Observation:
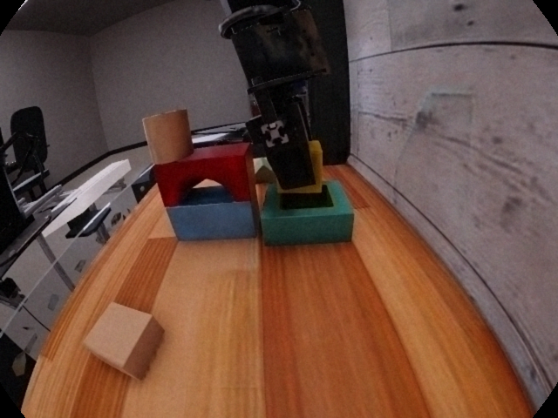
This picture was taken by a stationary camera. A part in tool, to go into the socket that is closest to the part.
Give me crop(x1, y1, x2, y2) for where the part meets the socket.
crop(240, 130, 370, 260)
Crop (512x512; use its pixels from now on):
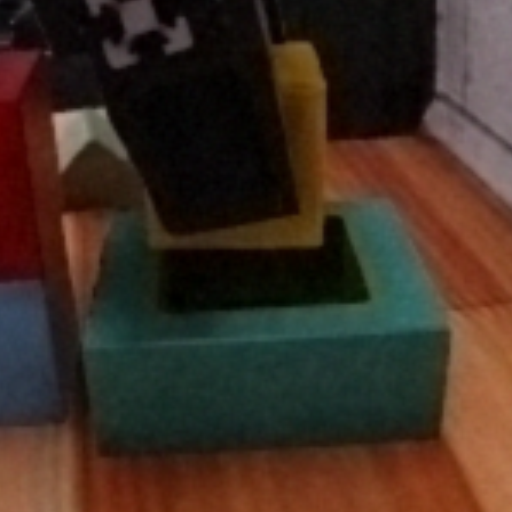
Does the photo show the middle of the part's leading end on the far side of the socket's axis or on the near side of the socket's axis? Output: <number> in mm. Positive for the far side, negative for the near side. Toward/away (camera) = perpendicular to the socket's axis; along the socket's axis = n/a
12.3
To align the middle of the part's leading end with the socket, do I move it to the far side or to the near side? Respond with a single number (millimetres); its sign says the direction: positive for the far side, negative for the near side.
-12.3
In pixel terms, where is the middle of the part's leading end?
[236, 215]
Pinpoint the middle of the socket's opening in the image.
[258, 259]
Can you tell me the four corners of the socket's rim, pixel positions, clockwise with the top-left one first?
[162, 225], [341, 215], [372, 302], [155, 314]
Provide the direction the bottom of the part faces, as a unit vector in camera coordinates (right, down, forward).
[0.06, 0.86, 0.51]
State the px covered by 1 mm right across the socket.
5.8
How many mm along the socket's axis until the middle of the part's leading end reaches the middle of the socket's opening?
3.0 mm
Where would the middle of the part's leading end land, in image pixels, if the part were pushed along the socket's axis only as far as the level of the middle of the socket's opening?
[236, 230]
